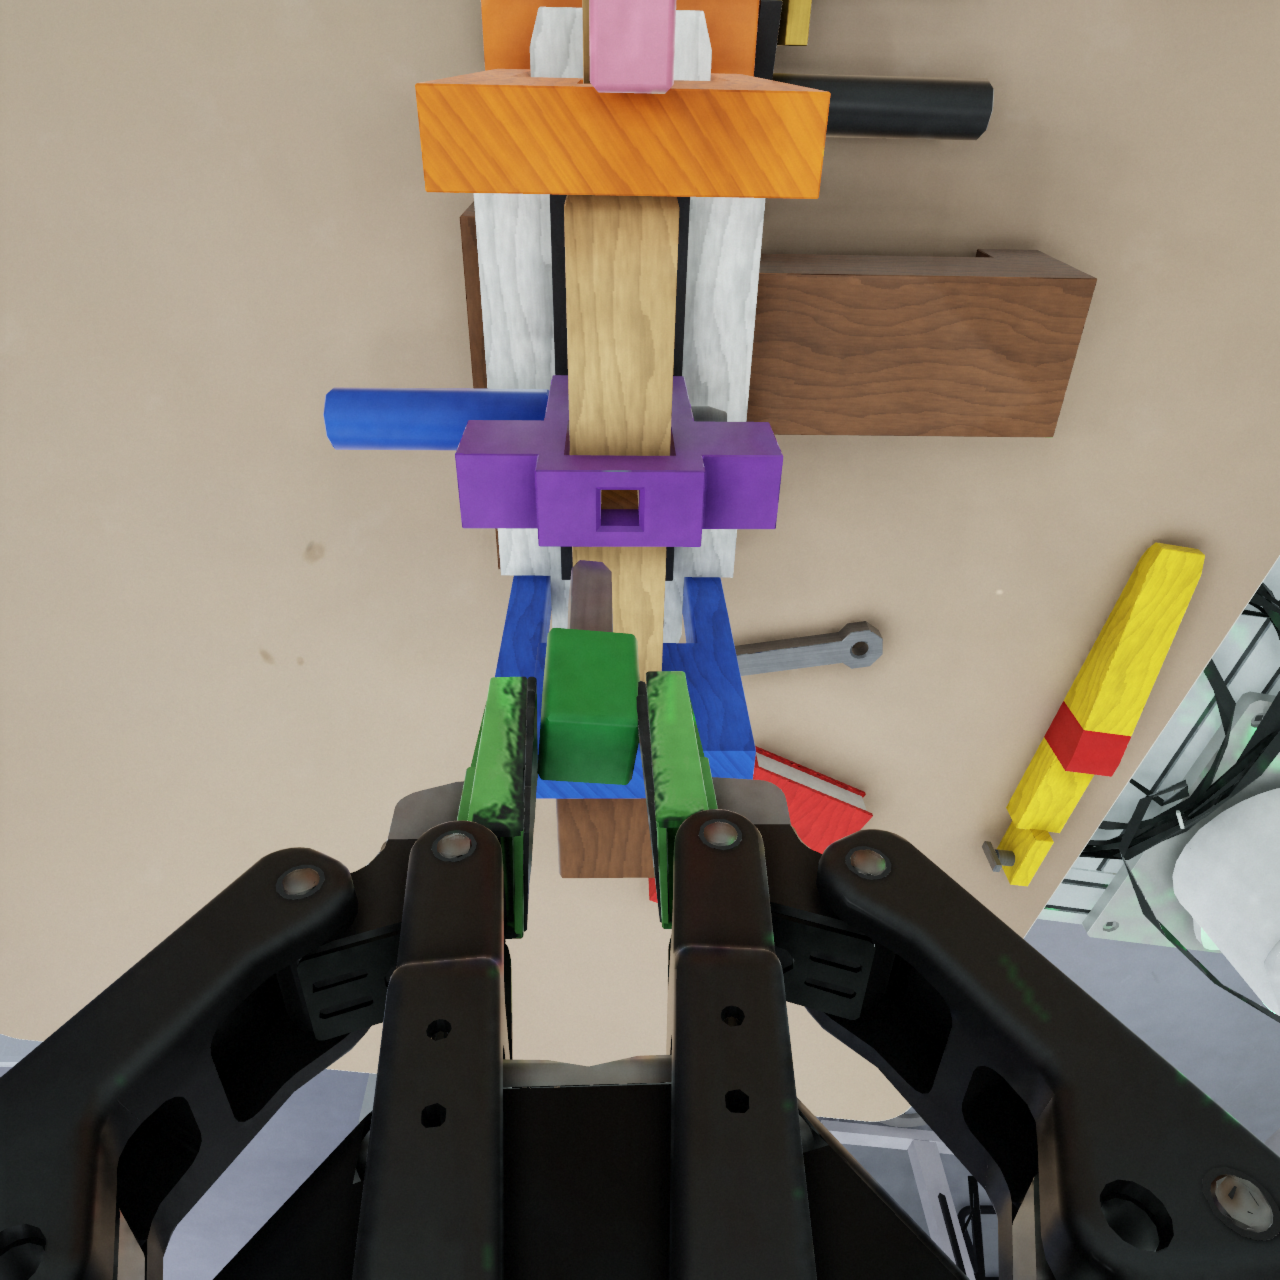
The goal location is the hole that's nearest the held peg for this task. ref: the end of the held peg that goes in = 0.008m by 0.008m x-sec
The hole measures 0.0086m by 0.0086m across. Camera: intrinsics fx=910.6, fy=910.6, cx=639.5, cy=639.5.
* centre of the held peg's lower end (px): (590, 570)
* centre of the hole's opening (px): (620, 509)
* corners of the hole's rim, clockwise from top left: (598, 489), (642, 489), (641, 529), (598, 529)
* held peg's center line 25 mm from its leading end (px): (589, 648)
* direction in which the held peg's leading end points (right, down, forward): [-0.04, -0.64, 0.77]
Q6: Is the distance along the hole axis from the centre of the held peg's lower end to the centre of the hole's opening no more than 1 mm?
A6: no
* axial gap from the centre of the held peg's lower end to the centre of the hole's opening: 14.3 mm
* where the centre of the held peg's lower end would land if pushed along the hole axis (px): (591, 539)
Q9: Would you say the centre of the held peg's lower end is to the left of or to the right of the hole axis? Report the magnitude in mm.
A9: left, 6.2 mm
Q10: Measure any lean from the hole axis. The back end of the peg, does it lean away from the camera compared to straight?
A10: Yes
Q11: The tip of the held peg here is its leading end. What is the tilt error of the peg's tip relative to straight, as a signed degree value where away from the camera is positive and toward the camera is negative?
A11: -7°
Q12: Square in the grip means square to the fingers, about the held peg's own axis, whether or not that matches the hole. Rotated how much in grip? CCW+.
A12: -6°
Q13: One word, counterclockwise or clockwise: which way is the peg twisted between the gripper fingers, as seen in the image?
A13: clockwise
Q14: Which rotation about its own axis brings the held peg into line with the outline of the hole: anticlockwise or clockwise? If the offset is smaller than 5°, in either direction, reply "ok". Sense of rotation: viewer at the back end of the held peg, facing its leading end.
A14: anticlockwise
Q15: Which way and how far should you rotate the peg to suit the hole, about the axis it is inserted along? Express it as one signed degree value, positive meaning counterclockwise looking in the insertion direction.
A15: +7°
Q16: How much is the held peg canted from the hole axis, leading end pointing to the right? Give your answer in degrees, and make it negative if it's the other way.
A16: -1
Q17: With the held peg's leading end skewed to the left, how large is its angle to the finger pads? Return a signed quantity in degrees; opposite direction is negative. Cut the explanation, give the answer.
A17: 0
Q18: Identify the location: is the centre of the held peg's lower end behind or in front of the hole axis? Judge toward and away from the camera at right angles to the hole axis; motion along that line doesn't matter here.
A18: behind
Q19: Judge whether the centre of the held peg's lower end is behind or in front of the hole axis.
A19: behind
